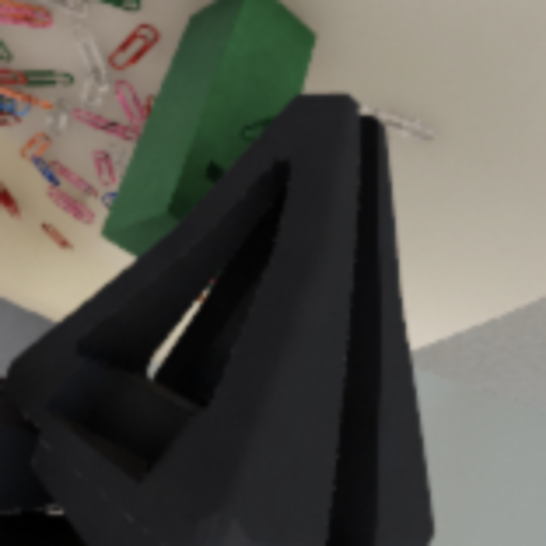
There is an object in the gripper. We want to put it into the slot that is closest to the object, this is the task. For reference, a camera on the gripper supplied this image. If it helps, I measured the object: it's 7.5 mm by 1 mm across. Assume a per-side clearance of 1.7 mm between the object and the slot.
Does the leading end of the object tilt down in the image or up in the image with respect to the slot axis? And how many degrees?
Can't tell exactly from this view: somewhere between 10.0° up and 25.0° down. I'd look again from closer, or from another side.
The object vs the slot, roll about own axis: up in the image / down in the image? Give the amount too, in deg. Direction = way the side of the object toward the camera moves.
Hard to tell from this view: probably between 13.0° up and 20.0° down. A closer look or another angle would help.
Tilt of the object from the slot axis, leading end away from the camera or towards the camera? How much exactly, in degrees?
Can't tell exactly from this view: probably between 9.0° towards and 27.0° away. I'd look again from closer, or from another side.
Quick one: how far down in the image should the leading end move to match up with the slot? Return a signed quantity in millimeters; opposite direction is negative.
6.9
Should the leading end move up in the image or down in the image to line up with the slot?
down
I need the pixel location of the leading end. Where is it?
x=244, y=138
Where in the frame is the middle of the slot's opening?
x=225, y=180
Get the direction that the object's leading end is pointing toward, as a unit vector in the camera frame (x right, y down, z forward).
[-0.70, 0.22, 0.68]
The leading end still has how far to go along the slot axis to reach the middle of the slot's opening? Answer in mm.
10.8 mm
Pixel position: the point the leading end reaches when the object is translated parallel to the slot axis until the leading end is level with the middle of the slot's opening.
x=212, y=151
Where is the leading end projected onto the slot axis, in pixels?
x=258, y=168
